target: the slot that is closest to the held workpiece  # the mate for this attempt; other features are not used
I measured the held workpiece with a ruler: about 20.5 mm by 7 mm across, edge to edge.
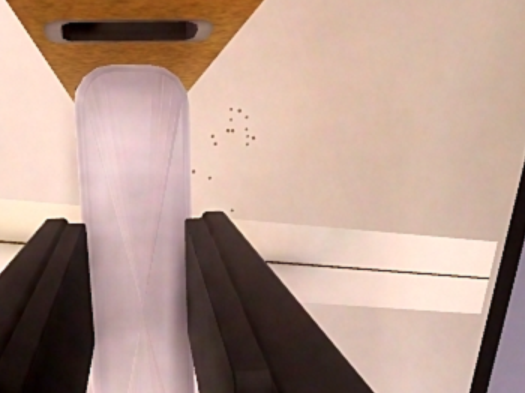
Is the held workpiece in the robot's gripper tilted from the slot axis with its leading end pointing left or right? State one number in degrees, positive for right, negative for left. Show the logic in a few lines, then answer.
Leading end at [130, 65]
50 mm back along its center line: [142, 335]
If it were straight, that would be at [144, 334]
The difference has a component of 1.9 px left
At about 5.07 px/mm, that's 1.9 / 5.07 = 0.4 mm
Its rear end leans asin(0.4 / 50) = 0° that way
Final answer: 0
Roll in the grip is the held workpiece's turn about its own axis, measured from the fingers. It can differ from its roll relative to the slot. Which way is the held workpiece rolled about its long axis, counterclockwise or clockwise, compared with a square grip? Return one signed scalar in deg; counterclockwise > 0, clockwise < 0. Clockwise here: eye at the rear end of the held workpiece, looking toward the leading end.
-7
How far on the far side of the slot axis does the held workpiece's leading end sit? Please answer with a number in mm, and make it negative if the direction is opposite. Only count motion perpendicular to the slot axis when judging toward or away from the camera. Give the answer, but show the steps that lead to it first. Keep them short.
Leading end at [130, 65], slot at [129, 31]
Gap along the axis ≈ 3.8 mm
Pushed straight in, it lands at [129, 42]
Its miss has a component of 10.2 px away from the camera
Scale that way ≈ 2.02 px/mm
Offset = 10.2 / 2.02 = 5.0 mm
Final answer: 5.0
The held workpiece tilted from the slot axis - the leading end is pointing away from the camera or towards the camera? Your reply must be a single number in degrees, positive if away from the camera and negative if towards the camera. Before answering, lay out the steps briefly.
Leading end at [130, 65]
50 mm back along its center line: [142, 335]
If it were straight, that would be at [144, 334]
The difference has a component of 0.7 px towards the camera
At about 2.05 px/mm, that's 0.7 / 2.05 = 0.3 mm
Its rear end leans asin(0.3 / 50) = 0° that way
Final answer: 0
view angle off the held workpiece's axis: 76°
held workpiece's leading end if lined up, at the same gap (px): [130, 57]
